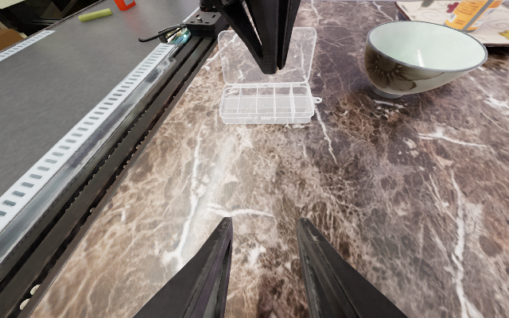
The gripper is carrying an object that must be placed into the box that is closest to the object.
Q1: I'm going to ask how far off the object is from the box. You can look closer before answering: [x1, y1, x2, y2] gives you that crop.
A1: [210, 50, 310, 150]
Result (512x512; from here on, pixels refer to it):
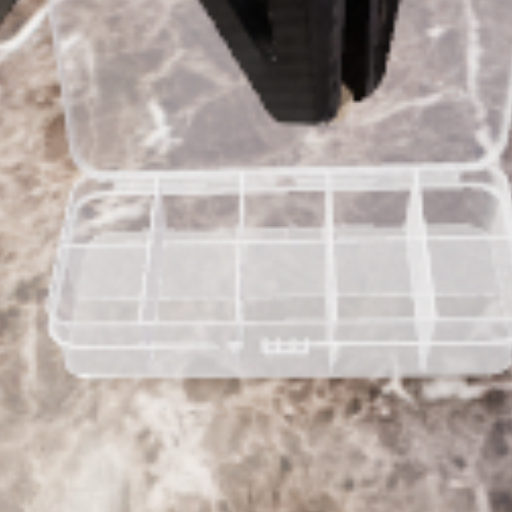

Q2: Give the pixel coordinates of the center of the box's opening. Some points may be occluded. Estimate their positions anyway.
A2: [285, 280]

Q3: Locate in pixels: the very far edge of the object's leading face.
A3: [322, 97]

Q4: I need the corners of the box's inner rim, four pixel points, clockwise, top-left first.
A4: [241, 242], [330, 241], [334, 320], [238, 321]

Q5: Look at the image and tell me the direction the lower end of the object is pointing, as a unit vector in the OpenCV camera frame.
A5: [0.05, 0.49, 0.87]

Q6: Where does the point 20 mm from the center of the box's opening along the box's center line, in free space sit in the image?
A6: [287, 213]

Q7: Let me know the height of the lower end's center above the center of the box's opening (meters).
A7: 0.048 m

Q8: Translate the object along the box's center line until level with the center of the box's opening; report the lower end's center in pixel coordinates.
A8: [311, 298]

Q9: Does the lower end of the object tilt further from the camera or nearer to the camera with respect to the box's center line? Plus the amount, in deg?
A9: 0 degrees

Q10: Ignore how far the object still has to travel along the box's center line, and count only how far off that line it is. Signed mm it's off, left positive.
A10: -7 mm

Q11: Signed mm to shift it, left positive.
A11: 7 mm

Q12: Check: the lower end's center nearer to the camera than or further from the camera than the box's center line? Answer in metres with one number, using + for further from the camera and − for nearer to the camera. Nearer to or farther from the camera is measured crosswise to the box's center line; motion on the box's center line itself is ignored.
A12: -0.007

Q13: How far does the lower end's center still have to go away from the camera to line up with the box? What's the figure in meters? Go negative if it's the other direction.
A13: 0.007
